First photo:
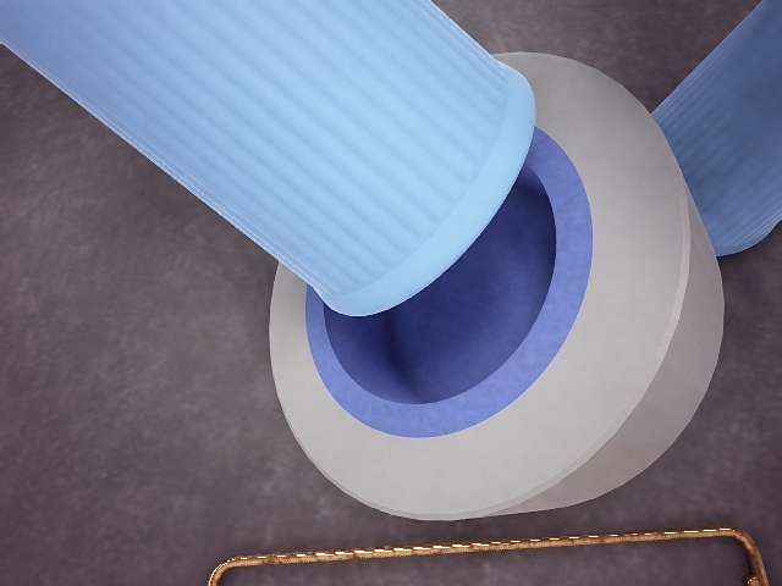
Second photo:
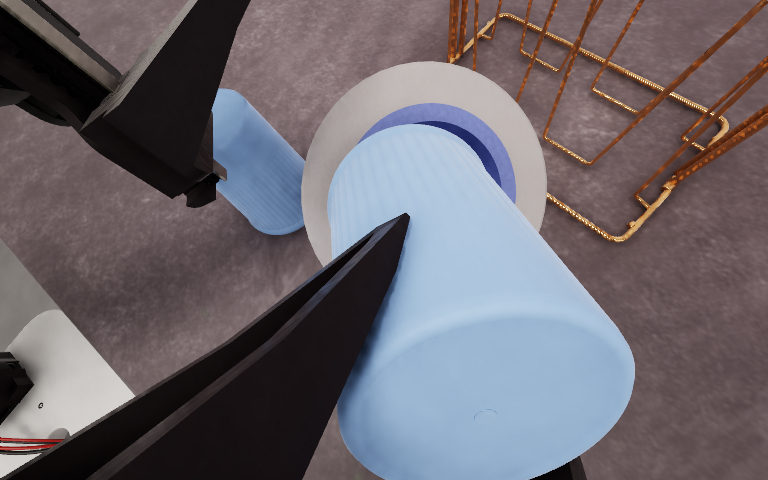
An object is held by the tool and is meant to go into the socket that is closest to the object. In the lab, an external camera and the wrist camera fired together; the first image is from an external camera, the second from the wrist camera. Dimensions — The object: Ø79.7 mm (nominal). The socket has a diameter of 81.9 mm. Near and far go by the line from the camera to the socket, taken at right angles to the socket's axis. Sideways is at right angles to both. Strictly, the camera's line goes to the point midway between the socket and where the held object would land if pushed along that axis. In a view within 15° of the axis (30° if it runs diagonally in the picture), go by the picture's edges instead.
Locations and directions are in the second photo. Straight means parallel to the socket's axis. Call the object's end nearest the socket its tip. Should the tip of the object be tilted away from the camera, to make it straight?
No
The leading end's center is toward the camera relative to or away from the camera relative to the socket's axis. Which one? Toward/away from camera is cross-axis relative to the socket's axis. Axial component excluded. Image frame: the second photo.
toward
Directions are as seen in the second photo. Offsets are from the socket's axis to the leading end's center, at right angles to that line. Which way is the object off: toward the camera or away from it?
Toward the camera, 15.7 mm.
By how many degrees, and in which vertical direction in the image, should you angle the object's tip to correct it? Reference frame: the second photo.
18° down
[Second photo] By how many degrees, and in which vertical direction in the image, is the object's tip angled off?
18° up
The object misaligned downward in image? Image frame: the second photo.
Yes
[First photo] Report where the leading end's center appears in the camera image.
[413, 190]
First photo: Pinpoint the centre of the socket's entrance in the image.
[421, 264]
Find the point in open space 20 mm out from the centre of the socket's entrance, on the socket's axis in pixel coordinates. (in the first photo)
[378, 241]
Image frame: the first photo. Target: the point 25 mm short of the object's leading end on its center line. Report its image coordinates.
[345, 133]
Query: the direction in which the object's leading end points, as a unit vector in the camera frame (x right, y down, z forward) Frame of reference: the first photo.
[0.71, 0.48, 0.51]
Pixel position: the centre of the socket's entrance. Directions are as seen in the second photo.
[432, 199]
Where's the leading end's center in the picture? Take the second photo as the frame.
[409, 209]
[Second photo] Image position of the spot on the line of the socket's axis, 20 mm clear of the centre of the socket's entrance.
[446, 201]
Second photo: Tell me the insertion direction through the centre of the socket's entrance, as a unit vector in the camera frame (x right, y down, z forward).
[-0.16, -0.17, 0.97]
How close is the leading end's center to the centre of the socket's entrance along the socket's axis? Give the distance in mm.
14.4 mm
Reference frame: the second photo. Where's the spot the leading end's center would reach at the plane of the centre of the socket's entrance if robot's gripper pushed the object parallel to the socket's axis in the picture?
[402, 208]
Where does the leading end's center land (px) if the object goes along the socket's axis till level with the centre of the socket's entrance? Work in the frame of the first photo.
[441, 211]
